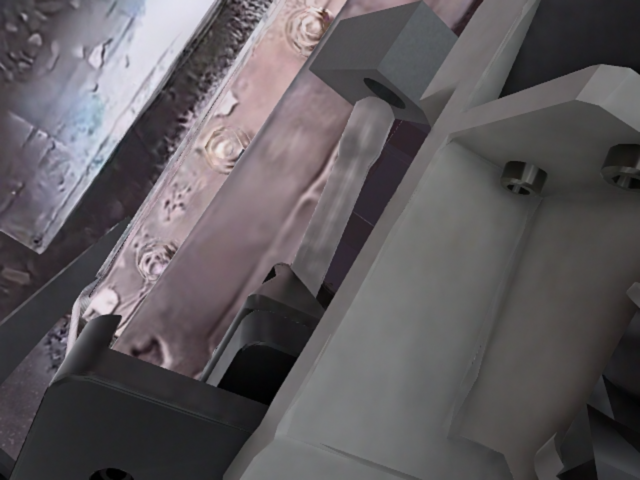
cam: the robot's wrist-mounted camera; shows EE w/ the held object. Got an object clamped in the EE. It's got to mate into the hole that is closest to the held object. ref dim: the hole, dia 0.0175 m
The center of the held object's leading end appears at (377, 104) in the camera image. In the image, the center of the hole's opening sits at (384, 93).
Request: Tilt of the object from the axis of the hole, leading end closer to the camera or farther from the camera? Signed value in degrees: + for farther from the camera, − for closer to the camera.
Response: 14
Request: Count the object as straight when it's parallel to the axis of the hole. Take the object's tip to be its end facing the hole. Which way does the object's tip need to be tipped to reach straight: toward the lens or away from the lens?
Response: Toward the lens, by 14°.
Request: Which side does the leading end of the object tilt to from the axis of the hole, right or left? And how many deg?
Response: Left, 11°
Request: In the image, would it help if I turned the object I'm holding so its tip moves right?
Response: Yes
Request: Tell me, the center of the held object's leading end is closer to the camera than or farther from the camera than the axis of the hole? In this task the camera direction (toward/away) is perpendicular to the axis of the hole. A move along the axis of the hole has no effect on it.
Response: Farther
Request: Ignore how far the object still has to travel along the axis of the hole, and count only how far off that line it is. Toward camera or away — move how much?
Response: 4.1 mm toward the camera.
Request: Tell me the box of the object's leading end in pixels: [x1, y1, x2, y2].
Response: [361, 94, 394, 113]
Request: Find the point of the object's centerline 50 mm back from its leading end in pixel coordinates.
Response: (324, 232)
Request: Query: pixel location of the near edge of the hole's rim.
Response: (388, 88)
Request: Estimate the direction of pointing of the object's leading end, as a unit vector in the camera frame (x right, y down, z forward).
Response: [0.38, -0.91, 0.15]
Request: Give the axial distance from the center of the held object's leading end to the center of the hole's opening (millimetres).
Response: 3.4 mm
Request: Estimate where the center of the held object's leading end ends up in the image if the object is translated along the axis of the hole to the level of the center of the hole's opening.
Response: (383, 96)
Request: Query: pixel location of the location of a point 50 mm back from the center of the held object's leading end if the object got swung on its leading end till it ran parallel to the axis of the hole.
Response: (299, 221)
